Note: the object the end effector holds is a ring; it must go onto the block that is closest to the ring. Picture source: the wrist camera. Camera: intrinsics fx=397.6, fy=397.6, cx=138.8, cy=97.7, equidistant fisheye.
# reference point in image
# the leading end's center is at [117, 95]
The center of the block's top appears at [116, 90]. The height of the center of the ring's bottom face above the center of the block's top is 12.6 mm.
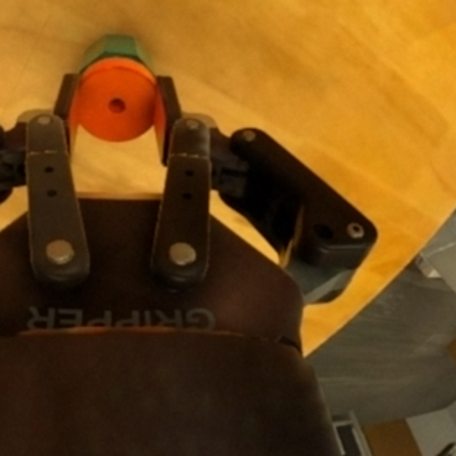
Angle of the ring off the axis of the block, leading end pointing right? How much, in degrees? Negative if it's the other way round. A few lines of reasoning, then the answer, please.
Leading end at [117, 95]
10 mm back along its center line: [117, 107]
If it were straight, that would be at [117, 105]
The difference has a component of 0.3 px left
At about 2.38 px/mm, that's 0.3 / 2.38 = 0.1 mm
Its tail end leans asin(0.1 / 10) = 1° that way, so its leading end points right
So: 1
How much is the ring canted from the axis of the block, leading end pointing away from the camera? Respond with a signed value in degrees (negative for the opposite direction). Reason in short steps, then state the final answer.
If it were straight, the ring would be seen about 22° from end-on
It's seen about 28° from end-on
Its tail end leans 28 - 22 = 6° away from the camera, so its leading end points toward the camera
So: -6
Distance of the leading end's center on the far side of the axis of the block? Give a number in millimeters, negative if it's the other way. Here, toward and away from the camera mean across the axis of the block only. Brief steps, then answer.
Leading end at [117, 95], block at [116, 90]
Gap along the axis ≈ 12.6 mm
Pushed straight on, it lands at [117, 85]
Its miss has a component of 5.0 px toward the camera
Scale that way ≈ 1.97 px/mm
Offset = 5.0 / 1.97 = 2.5 mm
So: -2.5
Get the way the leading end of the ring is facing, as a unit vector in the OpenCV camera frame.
[-0.04, -0.47, 0.88]
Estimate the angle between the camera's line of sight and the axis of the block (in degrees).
22°
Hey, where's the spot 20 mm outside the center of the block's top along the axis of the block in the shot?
[117, 108]
